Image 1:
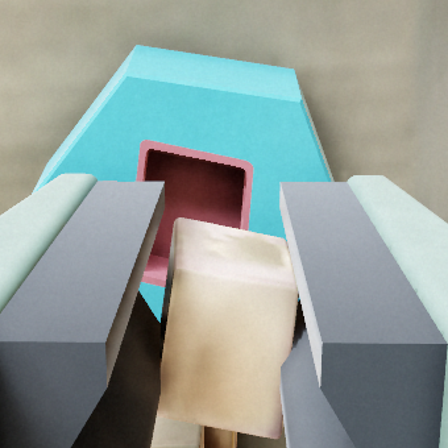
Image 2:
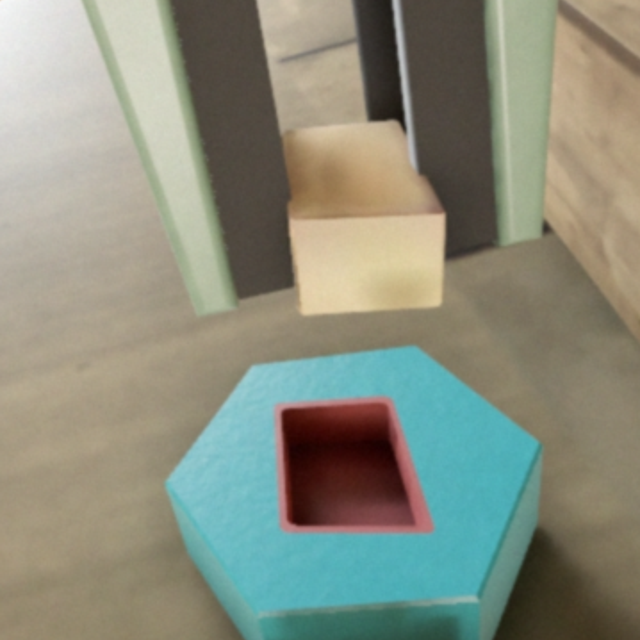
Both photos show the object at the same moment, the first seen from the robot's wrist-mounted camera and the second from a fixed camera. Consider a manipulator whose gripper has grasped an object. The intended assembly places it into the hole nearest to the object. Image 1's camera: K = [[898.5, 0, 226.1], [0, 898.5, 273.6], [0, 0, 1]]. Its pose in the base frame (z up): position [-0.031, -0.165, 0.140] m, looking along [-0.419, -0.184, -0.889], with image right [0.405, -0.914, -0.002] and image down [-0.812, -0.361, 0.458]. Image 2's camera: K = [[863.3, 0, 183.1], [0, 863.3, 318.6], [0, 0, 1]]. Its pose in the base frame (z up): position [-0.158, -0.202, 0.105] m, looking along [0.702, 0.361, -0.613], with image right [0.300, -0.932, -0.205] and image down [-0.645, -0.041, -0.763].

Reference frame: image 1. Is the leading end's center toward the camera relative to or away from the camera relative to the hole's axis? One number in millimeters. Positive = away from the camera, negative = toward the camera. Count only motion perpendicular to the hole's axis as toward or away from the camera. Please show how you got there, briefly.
Image 1: leading end at [226, 302], hole at [193, 225]
Image 2: leading end at [359, 261], hole at [346, 462]
Let g be the gap along the axis, d the offset away from image 1's camera, and s the offset to the right in image 1
s ≈ 4.8 mm
In image 1 it looks 8.8 mm out along the axis: 0.41 g + 0.91 d - 0.04 s = 8.8
In image 2 it looks 22.2 mm out along the axis: 0.66 g - 0.75 d + 0.07 s = 22.2
Solving: g = 29.3 mm, d = -3.3 mm
Answer: -3.3

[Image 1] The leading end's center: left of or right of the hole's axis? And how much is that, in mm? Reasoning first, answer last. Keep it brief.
Leading end at [226, 302], hole at [193, 225]
Gap along the axis ≈ 29.3 mm
Pushed straight in, it lands at [226, 206]
Its miss has a component of 32.3 px right
Scale that way ≈ 6.72 px/mm
Offset = 32.3 / 6.72 = 4.8 mm
Answer: 4.8 mm right
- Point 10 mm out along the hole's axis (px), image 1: [190, 255]
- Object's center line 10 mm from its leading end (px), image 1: [225, 346]
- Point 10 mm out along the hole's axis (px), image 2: [339, 408]
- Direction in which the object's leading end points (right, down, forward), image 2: [0.21, 0.77, 0.61]
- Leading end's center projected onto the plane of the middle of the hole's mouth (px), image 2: [377, 436]
